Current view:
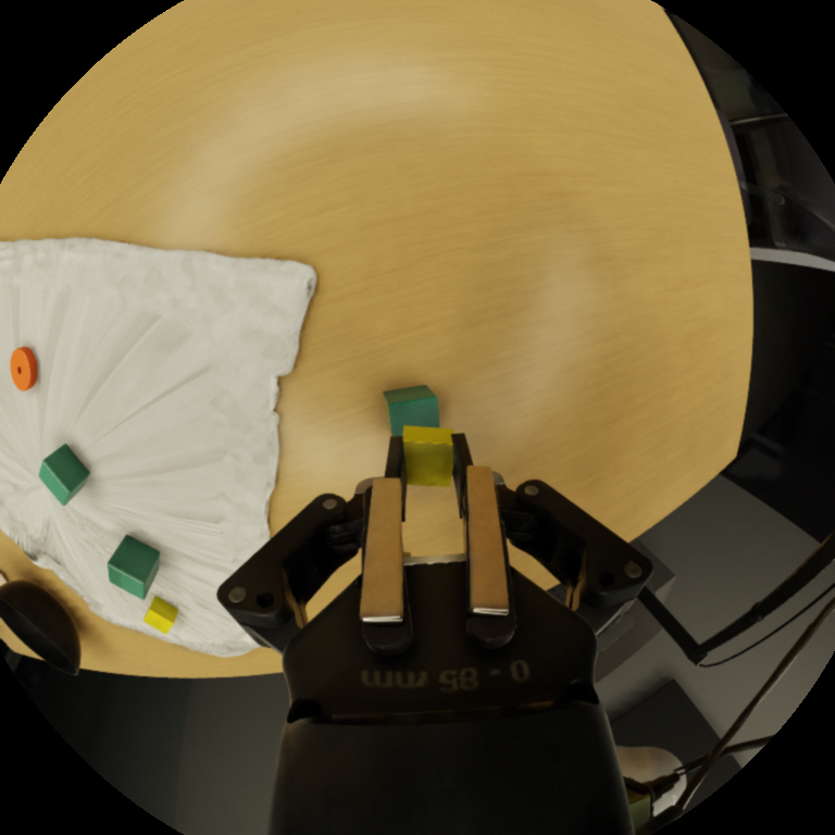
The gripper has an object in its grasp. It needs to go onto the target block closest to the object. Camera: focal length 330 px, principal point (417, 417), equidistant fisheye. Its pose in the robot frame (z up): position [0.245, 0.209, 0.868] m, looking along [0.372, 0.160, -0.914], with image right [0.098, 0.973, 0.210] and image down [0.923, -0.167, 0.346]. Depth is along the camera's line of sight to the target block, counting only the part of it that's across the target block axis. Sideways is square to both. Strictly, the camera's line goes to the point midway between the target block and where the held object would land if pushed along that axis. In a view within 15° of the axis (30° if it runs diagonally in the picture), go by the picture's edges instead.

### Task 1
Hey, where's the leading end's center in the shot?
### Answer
(426, 448)
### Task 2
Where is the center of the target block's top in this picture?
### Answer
(415, 422)
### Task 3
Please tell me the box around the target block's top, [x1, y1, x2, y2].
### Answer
[387, 395, 441, 447]
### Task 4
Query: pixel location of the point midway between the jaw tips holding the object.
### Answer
(427, 452)
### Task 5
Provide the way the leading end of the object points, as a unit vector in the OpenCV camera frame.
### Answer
[-0.03, -0.47, 0.88]
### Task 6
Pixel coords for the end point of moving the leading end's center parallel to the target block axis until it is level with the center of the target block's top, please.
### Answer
(415, 429)
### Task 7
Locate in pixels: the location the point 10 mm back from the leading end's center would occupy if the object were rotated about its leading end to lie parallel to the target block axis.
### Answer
(431, 457)
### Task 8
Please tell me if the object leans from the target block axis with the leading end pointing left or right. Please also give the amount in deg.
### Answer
Right, 12.7 degrees
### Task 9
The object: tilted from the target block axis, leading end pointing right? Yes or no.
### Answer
Yes
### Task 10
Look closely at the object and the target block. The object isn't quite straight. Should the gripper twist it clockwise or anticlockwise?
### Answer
anticlockwise
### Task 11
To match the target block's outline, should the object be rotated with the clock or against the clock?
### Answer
against
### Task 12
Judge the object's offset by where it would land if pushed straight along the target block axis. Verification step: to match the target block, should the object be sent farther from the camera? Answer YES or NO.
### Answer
NO
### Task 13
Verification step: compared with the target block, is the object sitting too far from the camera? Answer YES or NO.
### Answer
YES
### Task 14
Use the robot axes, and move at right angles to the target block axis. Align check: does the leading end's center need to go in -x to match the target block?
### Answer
Yes
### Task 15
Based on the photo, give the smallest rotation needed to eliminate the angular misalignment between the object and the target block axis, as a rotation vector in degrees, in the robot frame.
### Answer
[-11, -6, 0]
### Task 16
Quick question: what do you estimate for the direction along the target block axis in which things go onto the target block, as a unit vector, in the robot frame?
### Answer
[0.00, 0.00, -1.00]
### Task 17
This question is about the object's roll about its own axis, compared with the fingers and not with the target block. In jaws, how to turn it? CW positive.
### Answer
-9.6°
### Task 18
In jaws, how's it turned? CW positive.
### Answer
+9.6°
